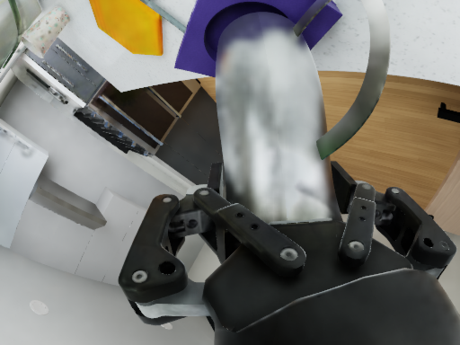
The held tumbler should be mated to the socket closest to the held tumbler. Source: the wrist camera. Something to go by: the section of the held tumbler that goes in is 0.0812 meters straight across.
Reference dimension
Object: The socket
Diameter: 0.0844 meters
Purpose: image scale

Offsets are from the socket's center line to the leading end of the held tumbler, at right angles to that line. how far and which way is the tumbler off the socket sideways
10 mm right
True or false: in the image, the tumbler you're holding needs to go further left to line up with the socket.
True
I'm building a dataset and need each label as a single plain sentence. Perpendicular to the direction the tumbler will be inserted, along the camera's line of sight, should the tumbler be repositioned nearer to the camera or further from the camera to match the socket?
It should be repositioned nearer to the camera.
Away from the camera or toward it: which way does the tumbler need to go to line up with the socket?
toward
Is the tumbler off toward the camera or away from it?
away
